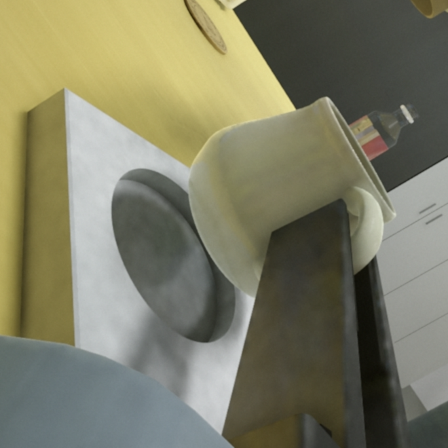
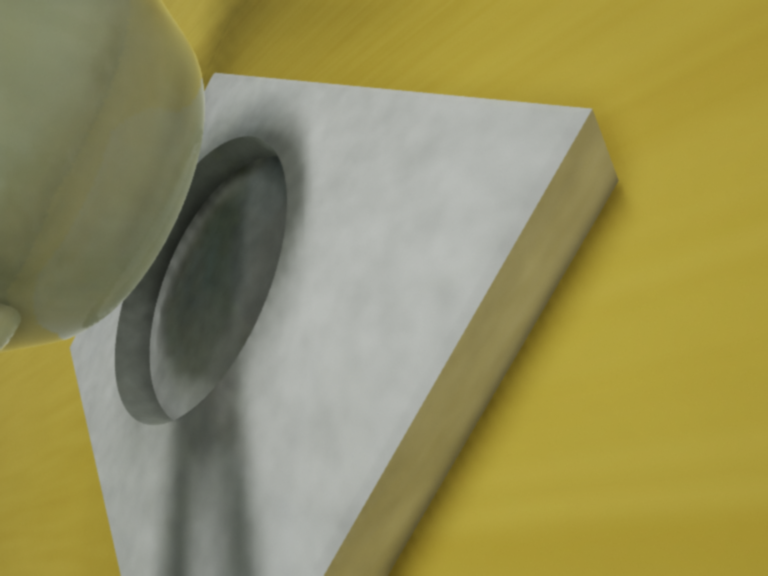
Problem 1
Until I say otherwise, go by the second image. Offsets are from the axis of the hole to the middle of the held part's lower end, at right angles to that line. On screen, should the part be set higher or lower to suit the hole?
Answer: lower

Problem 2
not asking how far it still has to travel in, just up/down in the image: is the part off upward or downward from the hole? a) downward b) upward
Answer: b

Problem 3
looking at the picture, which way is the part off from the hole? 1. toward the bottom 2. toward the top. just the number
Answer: 2

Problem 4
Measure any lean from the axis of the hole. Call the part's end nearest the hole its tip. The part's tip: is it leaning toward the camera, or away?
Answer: away

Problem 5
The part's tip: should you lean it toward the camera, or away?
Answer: toward
